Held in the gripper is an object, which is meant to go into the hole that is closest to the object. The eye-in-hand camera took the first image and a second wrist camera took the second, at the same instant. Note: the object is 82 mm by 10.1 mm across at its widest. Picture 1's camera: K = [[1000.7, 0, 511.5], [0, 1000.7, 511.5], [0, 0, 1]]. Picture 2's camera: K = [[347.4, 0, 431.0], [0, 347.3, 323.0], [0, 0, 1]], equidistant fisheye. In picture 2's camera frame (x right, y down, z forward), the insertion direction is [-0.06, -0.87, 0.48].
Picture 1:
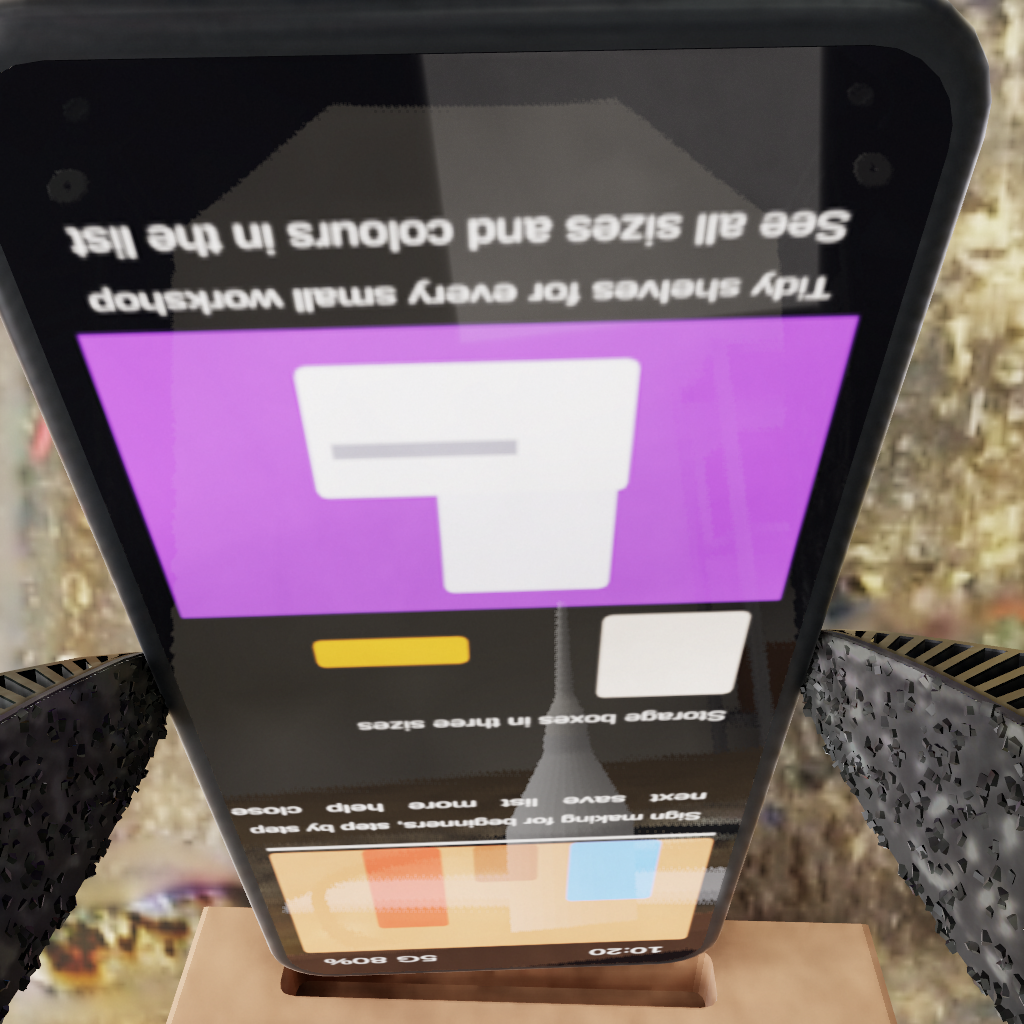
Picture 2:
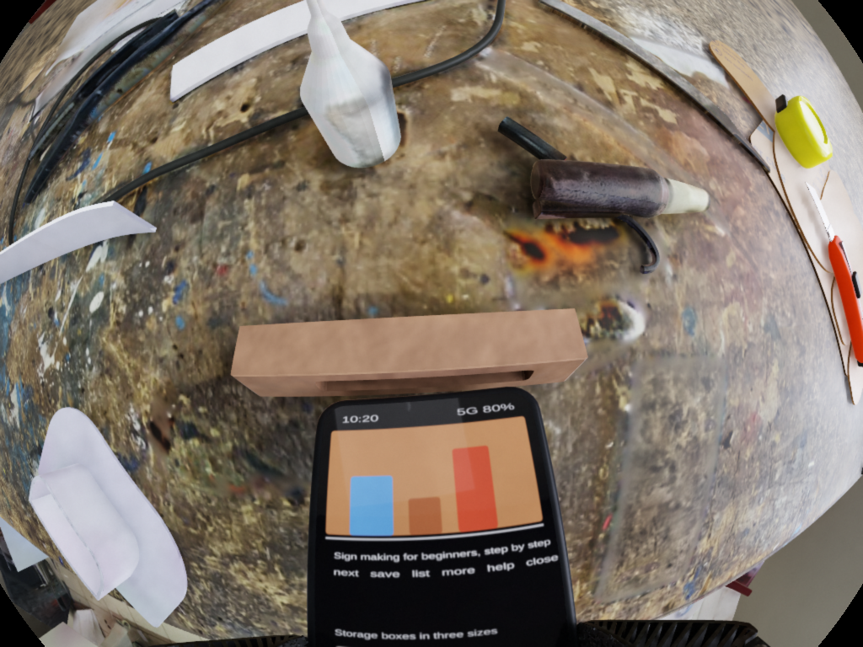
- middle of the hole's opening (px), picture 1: (498, 973)
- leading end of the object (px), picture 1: (496, 947)
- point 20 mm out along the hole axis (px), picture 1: (497, 909)
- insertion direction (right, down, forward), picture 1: [0.00, 0.83, 0.55]
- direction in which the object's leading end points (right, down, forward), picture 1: [0.01, 0.72, 0.70]
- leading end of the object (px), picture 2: (426, 398)
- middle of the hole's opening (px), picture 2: (424, 382)
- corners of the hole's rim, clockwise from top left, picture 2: (312, 381), (535, 369), (528, 380), (321, 391)
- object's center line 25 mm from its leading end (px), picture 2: (429, 462)
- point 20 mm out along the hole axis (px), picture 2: (427, 434)
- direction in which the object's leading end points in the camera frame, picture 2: [-0.05, -0.77, 0.64]
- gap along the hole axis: 5.8 mm
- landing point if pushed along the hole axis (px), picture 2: (425, 383)
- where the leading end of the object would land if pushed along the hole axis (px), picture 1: (497, 965)
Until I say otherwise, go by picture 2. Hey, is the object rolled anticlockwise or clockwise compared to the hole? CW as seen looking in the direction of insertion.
anticlockwise
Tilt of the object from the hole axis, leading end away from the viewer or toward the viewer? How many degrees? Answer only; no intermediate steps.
11 degrees away
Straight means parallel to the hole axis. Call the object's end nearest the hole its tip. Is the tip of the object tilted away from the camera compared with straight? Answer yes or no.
yes
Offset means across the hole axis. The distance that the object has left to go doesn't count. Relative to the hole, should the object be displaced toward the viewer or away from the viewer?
Toward the viewer
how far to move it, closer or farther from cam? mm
closer, 1.6 mm
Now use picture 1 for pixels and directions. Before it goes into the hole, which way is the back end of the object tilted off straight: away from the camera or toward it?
The back end is tilted 11° toward the camera.
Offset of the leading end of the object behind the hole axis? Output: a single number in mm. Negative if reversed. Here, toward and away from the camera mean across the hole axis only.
1.6
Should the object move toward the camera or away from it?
toward
